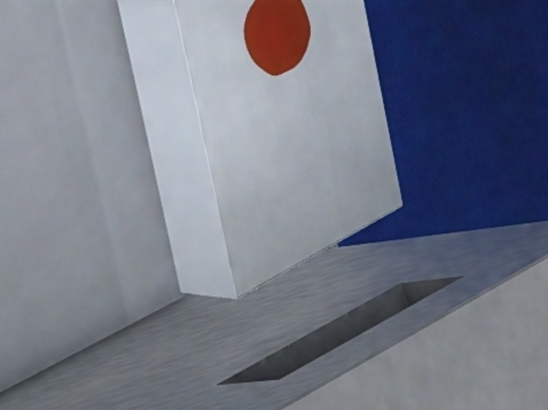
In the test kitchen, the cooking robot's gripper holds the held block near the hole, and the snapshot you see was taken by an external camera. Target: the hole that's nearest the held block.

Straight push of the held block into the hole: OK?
Not yet. Tilt the held block's back end 7° left and 8° away from the camera, pivoting on its leading end. Shift the held block 4.1 mm right and 25.3 mm towards the camera. Then guide it straight in.

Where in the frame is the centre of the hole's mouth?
[342, 329]

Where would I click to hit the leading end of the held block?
[294, 248]

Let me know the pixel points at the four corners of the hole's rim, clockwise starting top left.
[215, 385], [400, 283], [464, 275], [279, 379]

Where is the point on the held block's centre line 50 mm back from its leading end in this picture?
[247, 23]

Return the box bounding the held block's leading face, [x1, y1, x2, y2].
[180, 200, 403, 300]

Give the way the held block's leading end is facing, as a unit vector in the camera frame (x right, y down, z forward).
[0.18, 0.92, 0.34]

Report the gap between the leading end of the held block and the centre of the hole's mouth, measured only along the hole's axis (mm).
14.5 mm

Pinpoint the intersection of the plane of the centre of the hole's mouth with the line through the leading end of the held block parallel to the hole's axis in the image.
[315, 312]
